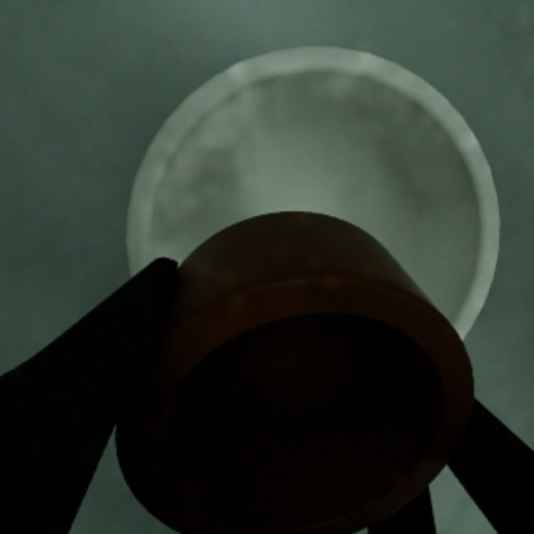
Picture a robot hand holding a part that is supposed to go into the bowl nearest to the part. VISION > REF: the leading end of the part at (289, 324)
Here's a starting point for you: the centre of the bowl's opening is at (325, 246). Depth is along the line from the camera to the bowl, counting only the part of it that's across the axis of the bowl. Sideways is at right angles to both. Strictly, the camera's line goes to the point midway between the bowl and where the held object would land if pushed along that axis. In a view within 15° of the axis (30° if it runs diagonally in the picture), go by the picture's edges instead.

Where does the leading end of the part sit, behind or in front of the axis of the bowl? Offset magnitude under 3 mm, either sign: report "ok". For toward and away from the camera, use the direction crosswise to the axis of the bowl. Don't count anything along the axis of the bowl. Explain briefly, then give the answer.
Leading end at (289, 324), bowl at (325, 246)
Gap along the axis ≈ 22.3 mm
Pushed straight in, it lands at (284, 291)
Its miss has a component of 25.1 px away from the viewer
Scale that way ≈ 3.78 px/mm
Offset = 25.1 / 3.78 = 6.6 mm
Answer: behind
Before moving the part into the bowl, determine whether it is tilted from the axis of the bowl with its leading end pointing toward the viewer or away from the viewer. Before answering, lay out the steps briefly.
Leading end at (289, 324)
20 mm back along its center line: (303, 402)
If it were straight, that would be at (297, 377)
The difference has a component of 27.5 px away from the viewer
At about 6.19 px/mm, that's 27.5 / 6.19 = 4.4 mm
Its tail end leans asin(4.4 / 20) = 13° that way, so its leading end points toward the viewer
Answer: toward
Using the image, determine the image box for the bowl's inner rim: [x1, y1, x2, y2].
[148, 67, 484, 402]
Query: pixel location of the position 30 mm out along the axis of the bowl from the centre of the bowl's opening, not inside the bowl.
(351, 278)
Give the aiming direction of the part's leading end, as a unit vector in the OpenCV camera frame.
[-0.18, -0.36, 0.91]
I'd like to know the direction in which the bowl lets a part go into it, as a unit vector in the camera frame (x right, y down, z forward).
[-0.13, -0.15, 0.98]
